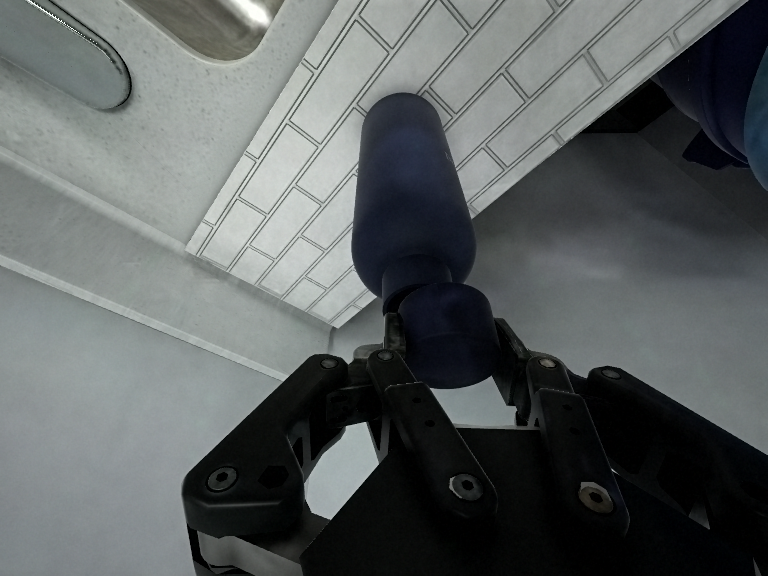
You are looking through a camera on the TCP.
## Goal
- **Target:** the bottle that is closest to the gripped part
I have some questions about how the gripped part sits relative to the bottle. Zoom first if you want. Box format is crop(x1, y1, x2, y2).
crop(350, 220, 580, 450)
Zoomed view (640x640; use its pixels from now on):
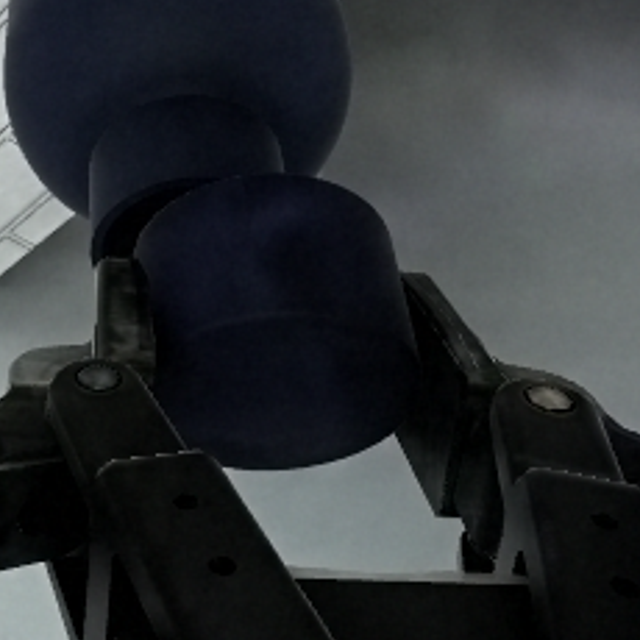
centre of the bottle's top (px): (193, 251)
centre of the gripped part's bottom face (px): (259, 259)
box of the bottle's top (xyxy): [91, 178, 297, 315]
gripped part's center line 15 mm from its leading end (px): (268, 333)
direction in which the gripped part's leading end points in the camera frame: [0.02, -0.72, 0.69]
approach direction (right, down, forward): [-0.01, -0.70, 0.71]
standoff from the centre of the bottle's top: 8.5 mm
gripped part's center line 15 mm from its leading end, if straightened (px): (271, 332)
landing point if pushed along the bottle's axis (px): (253, 222)
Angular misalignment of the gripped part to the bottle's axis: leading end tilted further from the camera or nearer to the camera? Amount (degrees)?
nearer, 1°
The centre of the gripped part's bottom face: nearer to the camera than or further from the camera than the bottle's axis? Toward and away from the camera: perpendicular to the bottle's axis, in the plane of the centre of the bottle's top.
nearer
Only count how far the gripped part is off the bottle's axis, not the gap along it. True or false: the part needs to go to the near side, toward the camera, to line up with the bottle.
False
